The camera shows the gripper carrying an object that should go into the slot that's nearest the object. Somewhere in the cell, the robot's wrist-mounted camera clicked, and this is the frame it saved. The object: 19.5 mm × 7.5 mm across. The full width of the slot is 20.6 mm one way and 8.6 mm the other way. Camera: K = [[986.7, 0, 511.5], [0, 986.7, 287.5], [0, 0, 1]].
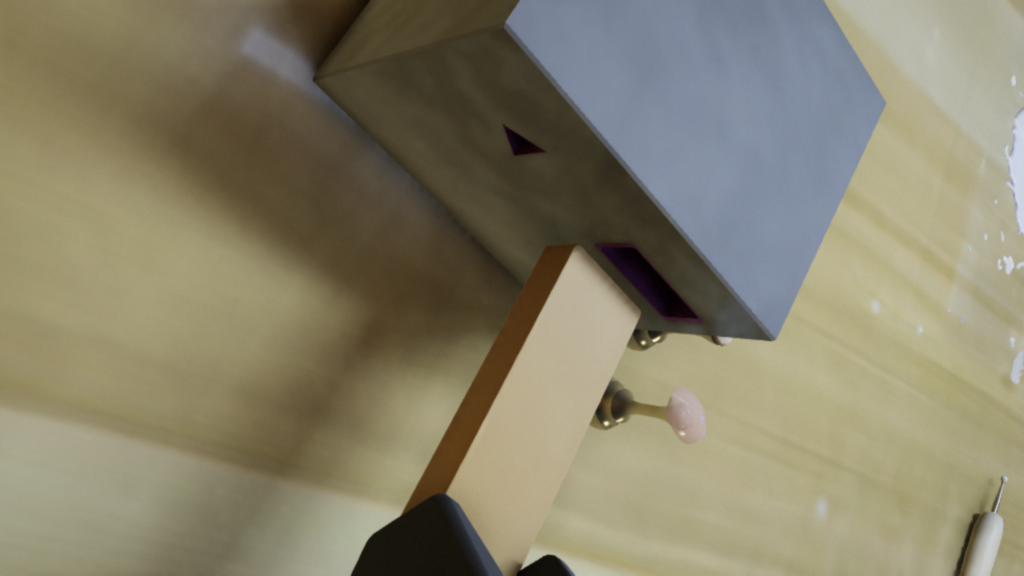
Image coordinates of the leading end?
[595, 277]

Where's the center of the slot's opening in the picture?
[649, 283]

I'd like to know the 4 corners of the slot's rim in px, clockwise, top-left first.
[598, 247], [634, 247], [699, 319], [663, 316]

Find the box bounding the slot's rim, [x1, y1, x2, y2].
[598, 247, 699, 319]

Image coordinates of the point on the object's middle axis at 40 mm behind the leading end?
[488, 489]

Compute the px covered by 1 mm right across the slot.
5.8

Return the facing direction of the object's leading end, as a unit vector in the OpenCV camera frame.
[0.44, -0.80, 0.40]

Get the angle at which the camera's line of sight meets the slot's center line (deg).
66°

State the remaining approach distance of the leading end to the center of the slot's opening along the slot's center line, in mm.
6 mm

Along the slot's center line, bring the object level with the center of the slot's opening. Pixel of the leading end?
[611, 249]

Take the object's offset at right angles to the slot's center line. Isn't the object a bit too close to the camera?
Yes

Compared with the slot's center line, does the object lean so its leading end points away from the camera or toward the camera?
away

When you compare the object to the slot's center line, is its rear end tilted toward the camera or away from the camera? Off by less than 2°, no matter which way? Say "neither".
toward

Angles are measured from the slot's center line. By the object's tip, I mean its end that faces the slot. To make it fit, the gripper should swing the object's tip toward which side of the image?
Right

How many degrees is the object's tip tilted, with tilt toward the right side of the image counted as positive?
-2°
